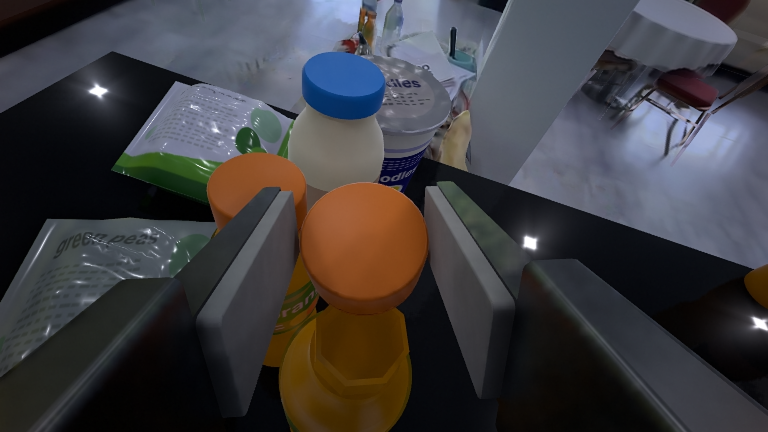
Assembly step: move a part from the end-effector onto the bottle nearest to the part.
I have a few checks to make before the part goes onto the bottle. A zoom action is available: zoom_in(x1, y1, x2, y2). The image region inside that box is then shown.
zoom_in(210, 130, 500, 420)
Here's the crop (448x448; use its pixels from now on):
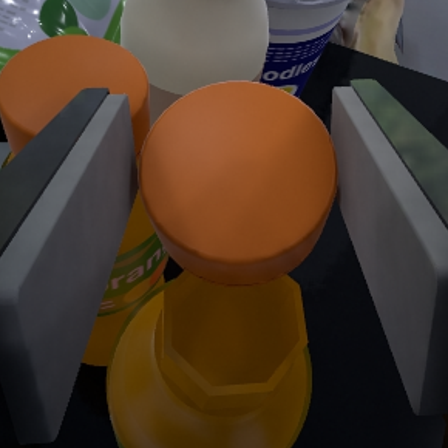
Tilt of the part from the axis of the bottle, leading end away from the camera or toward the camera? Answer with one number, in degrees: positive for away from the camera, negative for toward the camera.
13
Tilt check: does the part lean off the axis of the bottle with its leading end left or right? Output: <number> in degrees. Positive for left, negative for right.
-5
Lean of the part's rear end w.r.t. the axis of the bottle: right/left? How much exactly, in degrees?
5 deg left
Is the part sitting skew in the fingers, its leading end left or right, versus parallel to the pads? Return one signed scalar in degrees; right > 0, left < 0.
0
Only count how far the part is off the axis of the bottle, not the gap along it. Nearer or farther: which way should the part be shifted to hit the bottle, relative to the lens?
Nearer
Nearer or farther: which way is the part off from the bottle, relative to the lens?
Farther
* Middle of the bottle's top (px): [235, 316]
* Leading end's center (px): [240, 200]
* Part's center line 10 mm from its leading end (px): [239, 180]
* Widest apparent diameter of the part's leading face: 173 px
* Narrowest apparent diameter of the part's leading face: 163 px
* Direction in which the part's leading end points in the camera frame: [-0.04, 0.45, 0.89]
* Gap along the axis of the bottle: 8 mm
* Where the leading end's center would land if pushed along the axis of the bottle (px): [234, 219]
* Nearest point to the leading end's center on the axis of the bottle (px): [242, 301]
